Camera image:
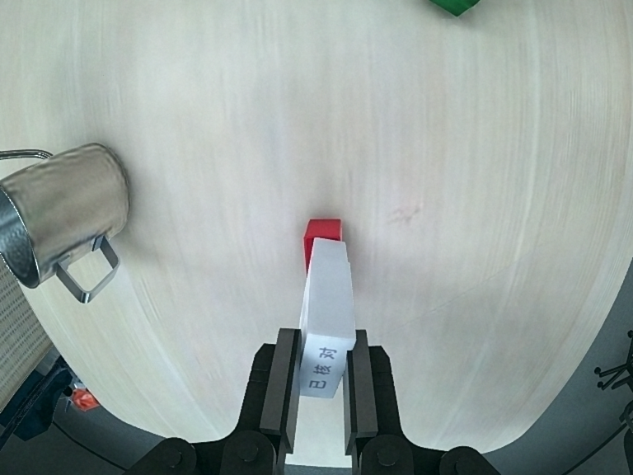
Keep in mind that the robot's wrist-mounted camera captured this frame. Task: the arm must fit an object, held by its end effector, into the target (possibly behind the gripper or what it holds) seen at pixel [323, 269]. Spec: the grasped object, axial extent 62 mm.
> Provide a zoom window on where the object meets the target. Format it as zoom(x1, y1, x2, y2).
zoom(240, 200, 450, 410)
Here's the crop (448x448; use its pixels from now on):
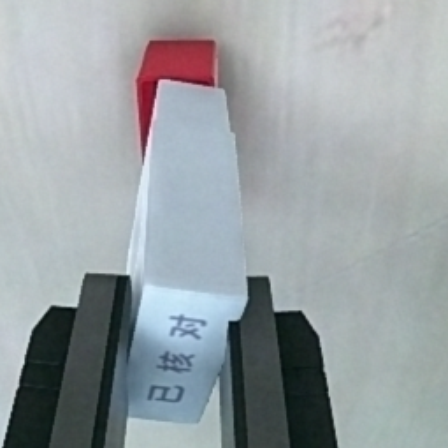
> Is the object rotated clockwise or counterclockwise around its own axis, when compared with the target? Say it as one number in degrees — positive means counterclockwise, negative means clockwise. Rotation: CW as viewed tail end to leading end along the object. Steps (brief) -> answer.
Across its leading end, its midline runs from [147, 144] to [210, 154]
Matched to the target, that would run from [146, 150] to [210, 148]
So it's rolled about 12° clockwise
=> -12
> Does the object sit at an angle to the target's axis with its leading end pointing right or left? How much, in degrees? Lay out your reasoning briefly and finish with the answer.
Leading end at [178, 149]
50 mm back along its center line: [175, 309]
If it were straight, that would be at [155, 309]
The difference has a component of 19.5 px right
At about 6.03 px/mm, that's 19.5 / 6.03 = 3.2 mm
Its tail end leans asin(3.2 / 50) = 4° that way, so its leading end points left
=> left, 4 degrees
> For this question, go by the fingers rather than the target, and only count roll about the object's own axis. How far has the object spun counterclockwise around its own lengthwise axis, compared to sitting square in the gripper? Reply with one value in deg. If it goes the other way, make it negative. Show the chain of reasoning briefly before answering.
Across its leading end, its midline runs from [147, 144] to [210, 154]
Square in the fingers, that would run from [146, 149] to [210, 149]
So it's rolled about 10° clockwise
=> -10
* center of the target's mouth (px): [178, 147]
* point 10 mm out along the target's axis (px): [174, 171]
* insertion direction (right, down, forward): [0.10, -0.43, 0.90]
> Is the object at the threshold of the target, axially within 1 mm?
yes
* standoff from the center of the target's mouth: 0.9 mm
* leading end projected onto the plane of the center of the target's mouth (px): [179, 147]
